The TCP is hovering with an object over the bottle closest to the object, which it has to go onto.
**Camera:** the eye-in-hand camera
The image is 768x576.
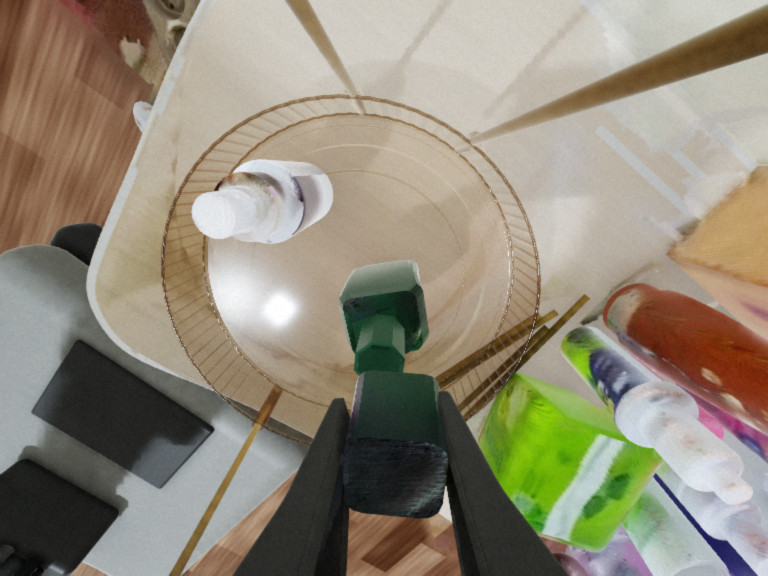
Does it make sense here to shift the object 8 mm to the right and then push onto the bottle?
Not yet. That move goes the wrong way. Tilt the object's tail end 4 deg away from the viewer, pivoting on its leading end. Shift the object 8 mm to the left. Then slide it straight on.

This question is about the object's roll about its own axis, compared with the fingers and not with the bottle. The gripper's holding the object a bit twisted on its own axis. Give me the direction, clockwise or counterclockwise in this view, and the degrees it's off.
Clockwise, 9°

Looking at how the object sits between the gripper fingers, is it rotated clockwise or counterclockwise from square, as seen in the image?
Clockwise

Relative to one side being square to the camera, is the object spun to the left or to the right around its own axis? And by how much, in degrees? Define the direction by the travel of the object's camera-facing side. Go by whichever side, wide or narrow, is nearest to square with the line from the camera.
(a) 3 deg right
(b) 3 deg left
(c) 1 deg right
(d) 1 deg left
a

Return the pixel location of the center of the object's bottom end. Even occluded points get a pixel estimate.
(396, 407)

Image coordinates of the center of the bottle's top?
(379, 364)

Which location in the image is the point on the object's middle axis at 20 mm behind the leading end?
(395, 447)

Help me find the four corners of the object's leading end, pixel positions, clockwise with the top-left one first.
(356, 368), (441, 375), (433, 443), (354, 436)

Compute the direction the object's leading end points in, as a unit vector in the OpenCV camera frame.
[0.05, -0.27, 0.96]

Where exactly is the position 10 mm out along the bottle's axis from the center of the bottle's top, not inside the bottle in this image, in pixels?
(377, 377)

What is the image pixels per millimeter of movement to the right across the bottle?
2.2

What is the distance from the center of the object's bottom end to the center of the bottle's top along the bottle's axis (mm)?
28 mm

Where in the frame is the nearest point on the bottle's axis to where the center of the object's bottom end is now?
(374, 407)

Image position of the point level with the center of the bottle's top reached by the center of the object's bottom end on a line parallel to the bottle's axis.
(396, 364)
